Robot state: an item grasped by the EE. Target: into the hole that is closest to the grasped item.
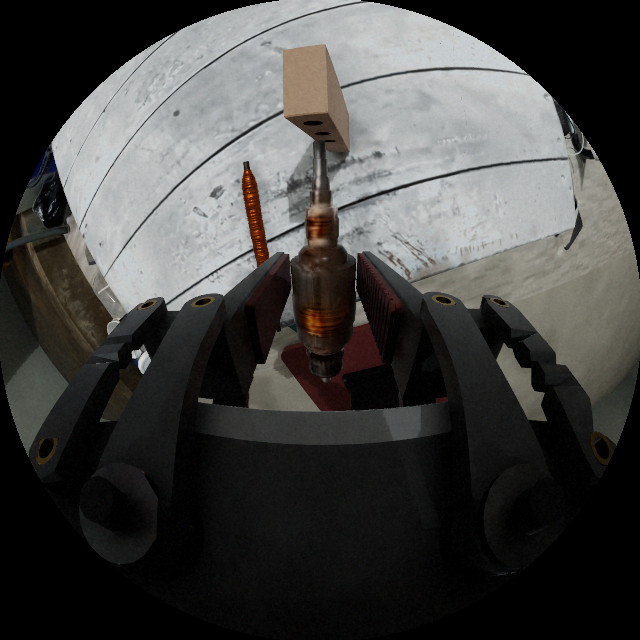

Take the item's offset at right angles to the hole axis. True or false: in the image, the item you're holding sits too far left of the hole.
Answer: True
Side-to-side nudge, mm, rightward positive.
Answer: 2 mm
